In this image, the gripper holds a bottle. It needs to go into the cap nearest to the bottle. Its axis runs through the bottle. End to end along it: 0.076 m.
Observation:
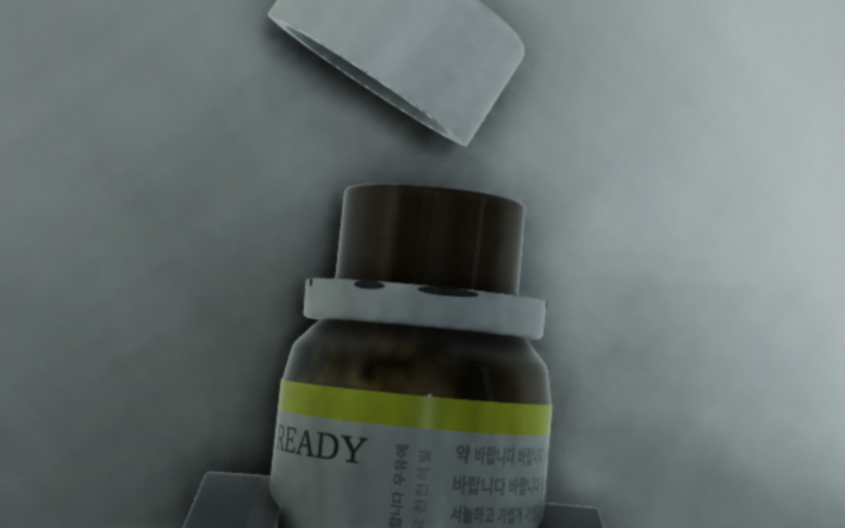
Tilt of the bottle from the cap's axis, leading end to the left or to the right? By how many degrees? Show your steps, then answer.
Leading end at (435, 196)
20 mm back along its center line: (414, 421)
If it were straight, that would be at (312, 383)
The difference has a component of 103.4 px to the right
At about 11.22 px/mm, that's 103.4 / 11.22 = 9.2 mm
Its back end leans asin(9.2 / 20) = 27° that way, so its leading end points to the left
So: 27 deg left
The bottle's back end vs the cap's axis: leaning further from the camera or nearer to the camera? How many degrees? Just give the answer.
8 deg nearer
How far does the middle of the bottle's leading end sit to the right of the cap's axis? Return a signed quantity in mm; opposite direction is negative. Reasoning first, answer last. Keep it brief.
Leading end at (435, 196), cap at (367, 81)
Gap along the axis ≈ 5.4 mm
Pushed straight in, it lands at (467, 146)
Its miss has a component of 120.0 px to the right
Scale that way ≈ 11.03 px/mm
Offset = 120.0 / 11.03 = 10.9 mm
So: 10.9
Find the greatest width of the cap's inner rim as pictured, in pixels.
197
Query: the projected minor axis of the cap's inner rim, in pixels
11
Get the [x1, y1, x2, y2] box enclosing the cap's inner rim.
[285, 26, 449, 135]
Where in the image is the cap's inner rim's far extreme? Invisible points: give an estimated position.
(367, 87)
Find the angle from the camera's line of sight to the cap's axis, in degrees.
87
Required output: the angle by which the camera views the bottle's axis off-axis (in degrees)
84
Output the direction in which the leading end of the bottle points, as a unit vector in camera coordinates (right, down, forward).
[0.09, -0.98, 0.15]
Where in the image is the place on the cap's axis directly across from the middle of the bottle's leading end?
(334, 130)
